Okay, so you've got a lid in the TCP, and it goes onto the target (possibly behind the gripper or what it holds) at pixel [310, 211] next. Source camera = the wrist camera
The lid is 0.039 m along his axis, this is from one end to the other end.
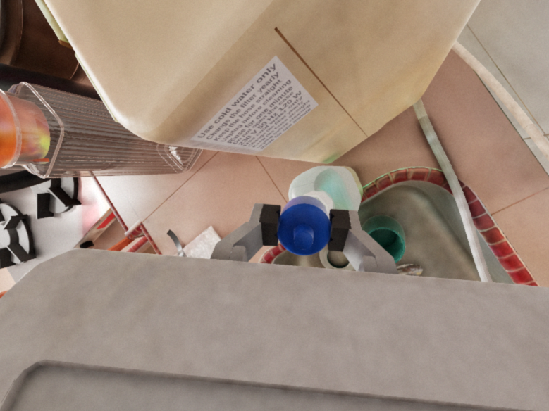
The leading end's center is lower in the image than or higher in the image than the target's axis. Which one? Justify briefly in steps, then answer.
Leading end at (304, 218), target at (310, 211)
Gap along the axis ≈ 7.0 mm
Pushed straight on, it lands at (307, 216)
Its miss has a component of 4.7 px toward the bottom of the picture
Scale that way ≈ 1.51 px/mm
Offset = 4.7 / 1.51 = 3.1 mm
Answer: Lower
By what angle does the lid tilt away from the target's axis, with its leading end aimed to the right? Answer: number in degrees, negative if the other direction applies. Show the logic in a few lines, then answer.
Leading end at (304, 218)
30 mm back along its center line: (303, 235)
If it were straight, that would be at (288, 230)
The difference has a component of 14.5 px to the right
At about 1.91 px/mm, that's 14.5 / 1.91 = 7.6 mm
Its back end leans asin(7.6 / 30) = 15° that way, so its leading end points to the left
Answer: -15
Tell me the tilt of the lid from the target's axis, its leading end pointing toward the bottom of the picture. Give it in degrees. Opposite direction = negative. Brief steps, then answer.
Leading end at (304, 218)
30 mm back along its center line: (303, 235)
If it were straight, that would be at (288, 230)
The difference has a component of 4.0 px toward the bottom of the picture
At about 1.93 px/mm, that's 4.0 / 1.93 = 2.1 mm
Its back end leans asin(2.1 / 30) = 4° that way, so its leading end points toward the top of the picture
Answer: -4
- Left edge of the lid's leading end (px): (281, 218)
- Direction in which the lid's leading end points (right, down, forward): [0.07, -0.25, 0.97]
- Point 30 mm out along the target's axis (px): (296, 221)
